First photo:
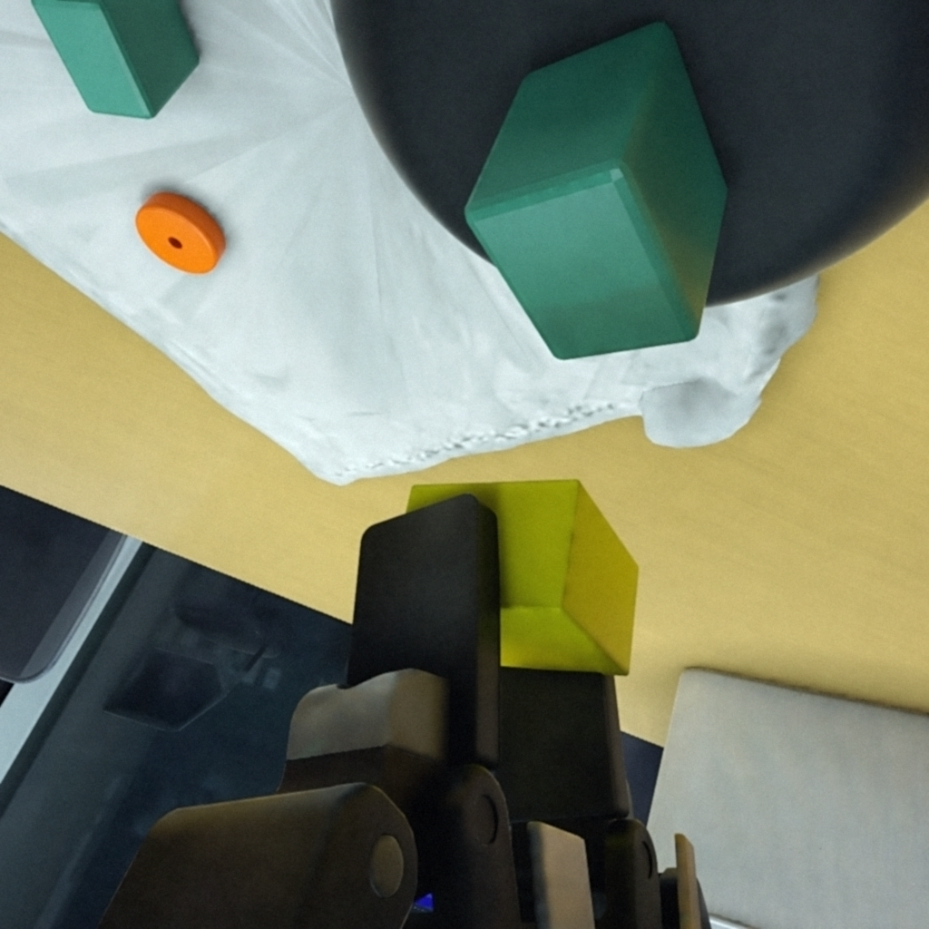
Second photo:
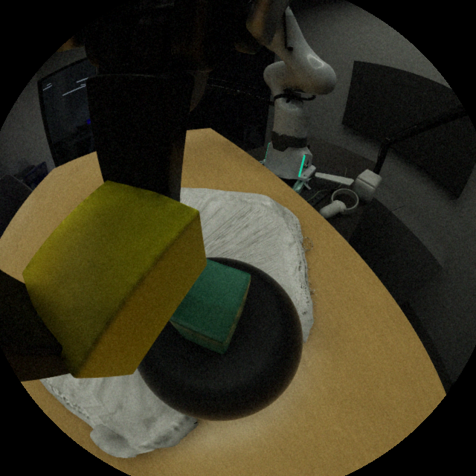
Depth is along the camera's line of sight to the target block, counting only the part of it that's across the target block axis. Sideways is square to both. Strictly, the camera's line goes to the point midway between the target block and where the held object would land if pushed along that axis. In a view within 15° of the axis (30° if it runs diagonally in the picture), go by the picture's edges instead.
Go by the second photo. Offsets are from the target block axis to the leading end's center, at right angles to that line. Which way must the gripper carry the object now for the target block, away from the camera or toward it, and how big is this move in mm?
Away from the camera, 5.1 mm.
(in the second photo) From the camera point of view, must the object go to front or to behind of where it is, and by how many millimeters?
To behind, 5.1 mm
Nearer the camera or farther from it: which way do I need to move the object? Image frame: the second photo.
Farther from it.
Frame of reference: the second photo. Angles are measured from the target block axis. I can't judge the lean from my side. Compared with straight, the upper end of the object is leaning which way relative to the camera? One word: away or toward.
toward
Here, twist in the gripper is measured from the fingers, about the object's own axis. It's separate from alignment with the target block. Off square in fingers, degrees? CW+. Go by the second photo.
+8°
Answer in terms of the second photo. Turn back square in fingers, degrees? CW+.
-8°
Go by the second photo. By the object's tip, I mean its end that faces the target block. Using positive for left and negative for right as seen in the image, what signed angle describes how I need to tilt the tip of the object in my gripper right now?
4°
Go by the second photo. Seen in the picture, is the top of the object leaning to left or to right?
left
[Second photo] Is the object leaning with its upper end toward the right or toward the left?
Its upper end is leaning toward the left.
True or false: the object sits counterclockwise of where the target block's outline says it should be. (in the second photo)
False.
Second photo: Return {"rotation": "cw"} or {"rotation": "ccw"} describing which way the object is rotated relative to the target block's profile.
{"rotation": "cw"}
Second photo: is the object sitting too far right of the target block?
no
